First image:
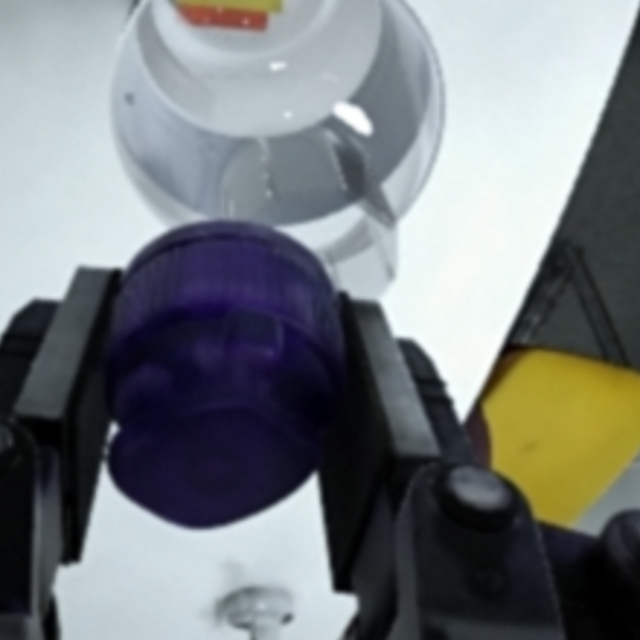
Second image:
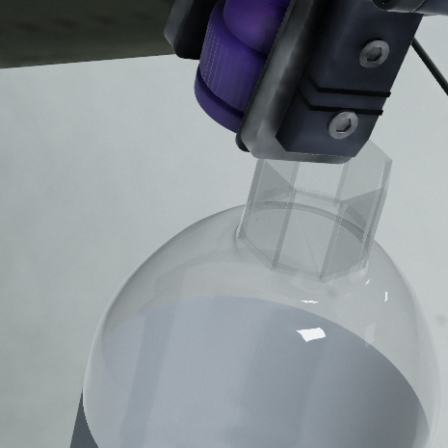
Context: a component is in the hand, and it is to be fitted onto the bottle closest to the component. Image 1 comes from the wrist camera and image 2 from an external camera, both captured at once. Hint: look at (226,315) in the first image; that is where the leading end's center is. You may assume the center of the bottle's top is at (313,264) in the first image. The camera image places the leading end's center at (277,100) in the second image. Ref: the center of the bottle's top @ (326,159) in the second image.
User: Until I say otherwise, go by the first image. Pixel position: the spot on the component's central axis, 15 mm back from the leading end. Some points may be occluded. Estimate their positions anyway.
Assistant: (222,390)

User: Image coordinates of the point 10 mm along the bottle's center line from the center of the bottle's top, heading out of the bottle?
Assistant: (322,308)

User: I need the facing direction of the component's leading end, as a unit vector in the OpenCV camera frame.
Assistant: [0.03, -0.64, 0.77]

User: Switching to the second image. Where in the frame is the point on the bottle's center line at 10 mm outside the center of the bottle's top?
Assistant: (337,117)

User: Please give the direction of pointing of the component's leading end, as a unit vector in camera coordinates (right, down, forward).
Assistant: [-0.18, 0.80, 0.58]

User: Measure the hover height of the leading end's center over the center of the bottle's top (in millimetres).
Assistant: 5

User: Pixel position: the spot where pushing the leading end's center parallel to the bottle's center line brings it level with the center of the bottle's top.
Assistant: (271,123)

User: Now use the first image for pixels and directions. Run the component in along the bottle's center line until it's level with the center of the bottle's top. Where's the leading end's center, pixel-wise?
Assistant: (225,291)

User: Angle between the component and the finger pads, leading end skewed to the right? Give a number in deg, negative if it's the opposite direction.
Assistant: 0

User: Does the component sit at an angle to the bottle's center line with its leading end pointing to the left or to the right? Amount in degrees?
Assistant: 4 degrees right

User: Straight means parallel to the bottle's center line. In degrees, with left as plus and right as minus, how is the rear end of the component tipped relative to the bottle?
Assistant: +4°

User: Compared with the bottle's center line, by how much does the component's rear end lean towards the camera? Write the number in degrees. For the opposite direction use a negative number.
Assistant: 1

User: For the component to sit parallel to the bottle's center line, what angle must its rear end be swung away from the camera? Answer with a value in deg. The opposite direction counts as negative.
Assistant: 1

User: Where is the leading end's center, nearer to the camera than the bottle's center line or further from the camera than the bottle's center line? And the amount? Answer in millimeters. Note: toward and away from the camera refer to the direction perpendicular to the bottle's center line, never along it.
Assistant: 3 mm further

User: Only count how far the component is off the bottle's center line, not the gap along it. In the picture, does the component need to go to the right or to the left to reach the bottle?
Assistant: It needs to go to the right.

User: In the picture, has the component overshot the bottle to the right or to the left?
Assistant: It has overshot to the left.
